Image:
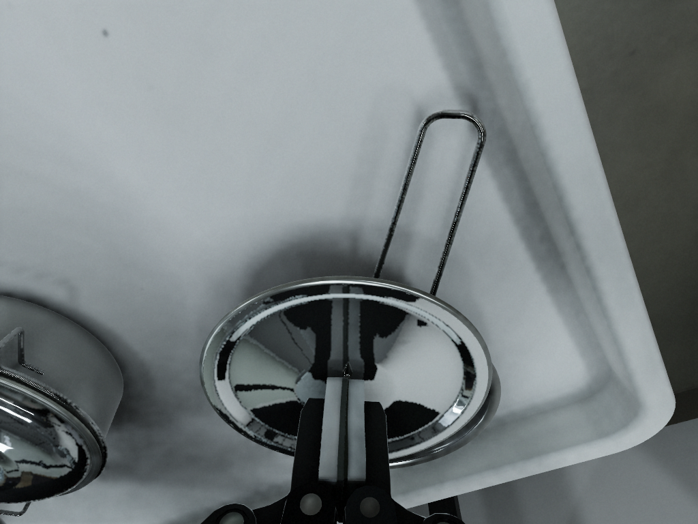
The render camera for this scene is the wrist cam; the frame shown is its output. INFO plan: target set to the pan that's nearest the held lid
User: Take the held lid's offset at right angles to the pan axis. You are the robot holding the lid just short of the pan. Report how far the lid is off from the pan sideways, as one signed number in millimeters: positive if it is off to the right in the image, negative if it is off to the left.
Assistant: -11 mm

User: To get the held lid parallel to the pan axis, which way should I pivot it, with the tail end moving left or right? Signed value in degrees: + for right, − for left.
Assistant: 0.7

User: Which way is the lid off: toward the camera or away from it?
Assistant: Toward the camera, 26 mm.

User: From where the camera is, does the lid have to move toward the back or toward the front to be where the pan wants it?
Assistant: back
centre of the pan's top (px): [375, 407]
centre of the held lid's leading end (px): [345, 382]
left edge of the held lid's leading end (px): [205, 384]
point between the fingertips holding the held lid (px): [345, 394]
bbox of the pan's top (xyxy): [250, 319, 501, 470]
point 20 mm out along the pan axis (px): [377, 455]
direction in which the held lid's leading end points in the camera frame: [0.01, -0.62, 0.79]
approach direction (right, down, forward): [0.00, -0.61, 0.79]
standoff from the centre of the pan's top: 0.7 cm
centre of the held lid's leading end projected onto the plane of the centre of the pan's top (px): [345, 365]
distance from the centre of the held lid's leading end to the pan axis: 2.8 cm
